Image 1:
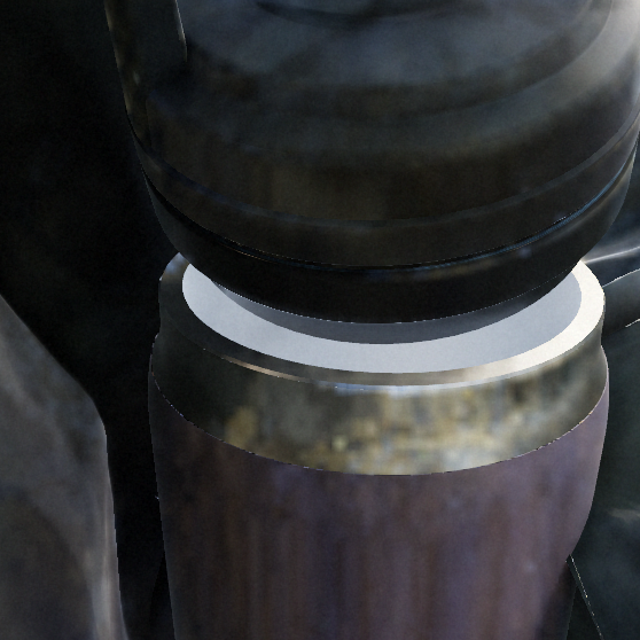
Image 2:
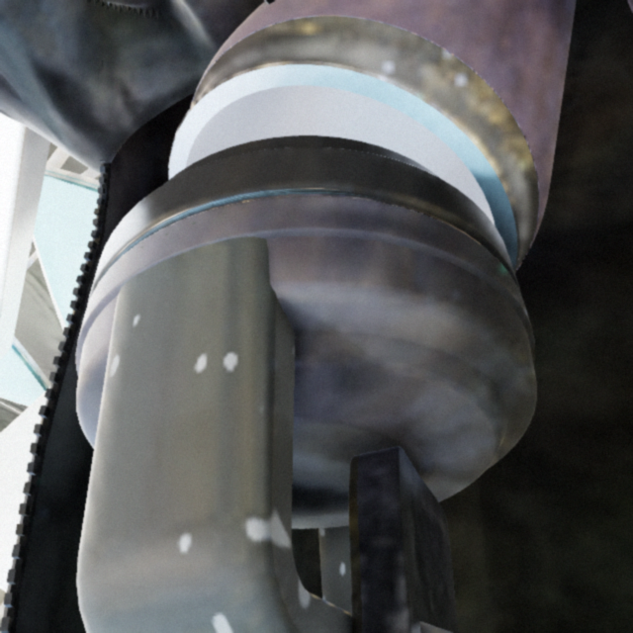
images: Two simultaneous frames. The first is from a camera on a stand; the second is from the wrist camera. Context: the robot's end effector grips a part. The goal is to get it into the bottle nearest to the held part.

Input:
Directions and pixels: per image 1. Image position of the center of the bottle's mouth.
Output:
(383, 275)
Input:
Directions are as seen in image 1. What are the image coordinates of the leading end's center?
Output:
(390, 191)
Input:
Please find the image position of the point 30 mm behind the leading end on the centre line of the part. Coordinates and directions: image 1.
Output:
(381, 25)
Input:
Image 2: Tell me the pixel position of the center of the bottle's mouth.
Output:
(330, 239)
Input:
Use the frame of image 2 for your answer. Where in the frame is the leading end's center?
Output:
(305, 285)
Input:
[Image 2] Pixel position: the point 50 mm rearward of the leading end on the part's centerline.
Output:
(311, 538)
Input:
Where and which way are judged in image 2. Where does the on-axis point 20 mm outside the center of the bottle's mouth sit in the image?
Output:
(299, 304)
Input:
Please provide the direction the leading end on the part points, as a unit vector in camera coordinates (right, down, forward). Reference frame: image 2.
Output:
[-0.03, -0.78, 0.63]
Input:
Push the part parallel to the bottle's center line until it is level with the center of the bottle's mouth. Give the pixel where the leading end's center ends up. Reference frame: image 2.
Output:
(329, 236)
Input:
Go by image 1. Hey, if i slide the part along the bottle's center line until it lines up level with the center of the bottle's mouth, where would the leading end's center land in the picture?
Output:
(387, 275)
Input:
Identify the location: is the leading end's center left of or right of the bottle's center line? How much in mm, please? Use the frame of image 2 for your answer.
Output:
left, 0.5 mm
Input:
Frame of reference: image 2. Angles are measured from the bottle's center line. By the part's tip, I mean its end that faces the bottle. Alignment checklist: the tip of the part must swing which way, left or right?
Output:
right
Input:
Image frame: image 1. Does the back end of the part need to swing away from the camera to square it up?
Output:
Yes
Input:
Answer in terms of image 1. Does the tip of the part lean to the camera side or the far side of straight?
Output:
It leans to the far side, by 20.4°.
